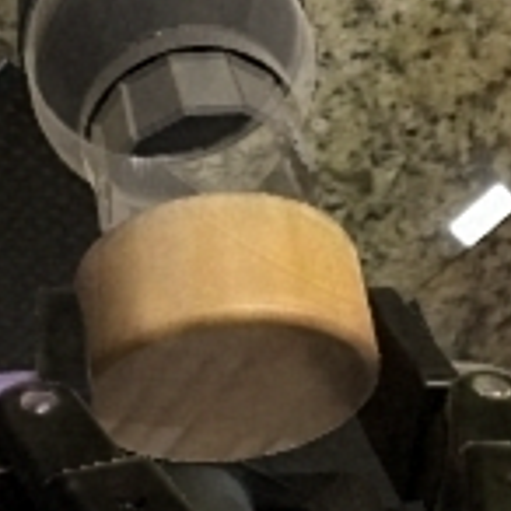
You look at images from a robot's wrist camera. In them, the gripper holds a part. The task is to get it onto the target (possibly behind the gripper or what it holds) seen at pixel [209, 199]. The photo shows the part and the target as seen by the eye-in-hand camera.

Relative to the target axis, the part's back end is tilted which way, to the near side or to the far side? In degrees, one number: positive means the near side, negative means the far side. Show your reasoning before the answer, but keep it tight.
If it were straight, the part would be seen about 42° from end-on
It's seen about 55° from end-on
Its back end leans 55 - 42 = 13° to the far side, so its leading end points to the near side
Final answer: -13
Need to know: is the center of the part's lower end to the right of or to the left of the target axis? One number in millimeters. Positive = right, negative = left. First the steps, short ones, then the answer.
Leading end at [215, 282], target at [209, 199]
Gap along the axis ≈ 23.8 mm
Pushed straight on, it lands at [195, 201]
Its miss has a component of 14.6 px left
Scale that way ≈ 5.22 px/mm
Offset = 14.6 / 5.22 = 2.8 mm
Final answer: -2.8
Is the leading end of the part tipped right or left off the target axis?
right
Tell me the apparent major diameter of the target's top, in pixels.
222 px
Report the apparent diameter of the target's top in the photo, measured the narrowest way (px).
176 px
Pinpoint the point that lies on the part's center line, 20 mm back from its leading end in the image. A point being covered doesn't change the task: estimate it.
[228, 383]
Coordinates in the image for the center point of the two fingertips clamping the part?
[212, 333]
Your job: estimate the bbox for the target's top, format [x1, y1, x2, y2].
[99, 104, 317, 284]
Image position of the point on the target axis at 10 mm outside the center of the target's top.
[218, 231]
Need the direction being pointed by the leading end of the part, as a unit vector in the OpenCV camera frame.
[-0.02, -0.78, 0.62]
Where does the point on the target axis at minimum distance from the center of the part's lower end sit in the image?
[231, 279]
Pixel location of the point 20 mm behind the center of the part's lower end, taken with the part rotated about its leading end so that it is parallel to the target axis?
[236, 365]
